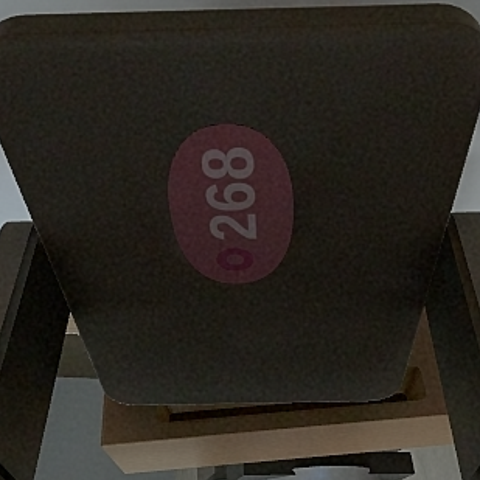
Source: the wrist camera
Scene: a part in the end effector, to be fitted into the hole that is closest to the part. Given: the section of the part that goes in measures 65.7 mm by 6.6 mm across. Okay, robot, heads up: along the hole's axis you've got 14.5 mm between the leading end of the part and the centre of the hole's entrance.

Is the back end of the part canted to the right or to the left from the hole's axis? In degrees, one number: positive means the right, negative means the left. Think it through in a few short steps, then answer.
Leading end at [253, 391]
50 mm back along its center line: [244, 258]
If it were straight, that would be at [246, 296]
The difference has a component of 3.2 px to the left
At about 5.88 px/mm, that's 3.2 / 5.88 = 0.5 mm
Its back end leans asin(0.5 / 50) = 1° that way, so its leading end points to the right
Answer: -1
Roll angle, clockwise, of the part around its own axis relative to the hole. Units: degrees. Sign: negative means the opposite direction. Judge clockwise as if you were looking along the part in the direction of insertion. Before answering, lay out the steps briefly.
Across its leading end, its midline runs from [123, 394] to [384, 388]
Matched to the hole, that would run from [122, 402] to [383, 380]
So it's rolled about 4° clockwise
Answer: 4
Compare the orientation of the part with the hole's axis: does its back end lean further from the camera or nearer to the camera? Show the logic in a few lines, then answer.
If it were straight, the part would be seen about 17° from end-on
It's seen about 26° from end-on
Its back end leans 26 - 17 = 9° further from the camera, so its leading end points nearer to the camera
Answer: Further
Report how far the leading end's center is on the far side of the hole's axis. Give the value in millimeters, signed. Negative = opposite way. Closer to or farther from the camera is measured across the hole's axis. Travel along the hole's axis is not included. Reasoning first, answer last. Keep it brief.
Leading end at [253, 391], hole at [291, 394]
Gap along the axis ≈ 14.5 mm
Pushed straight in, it lands at [255, 410]
Its miss has a component of 16.4 px nearer to the camera
Scale that way ≈ 4.11 px/mm
Offset = 16.4 / 4.11 = 4.0 mm
Answer: -4.0
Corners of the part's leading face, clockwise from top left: [125, 381], [382, 375], [387, 402], [121, 408]
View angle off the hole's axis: 17°
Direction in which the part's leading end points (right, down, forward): [0.03, 0.72, 0.70]
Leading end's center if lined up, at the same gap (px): [292, 374]
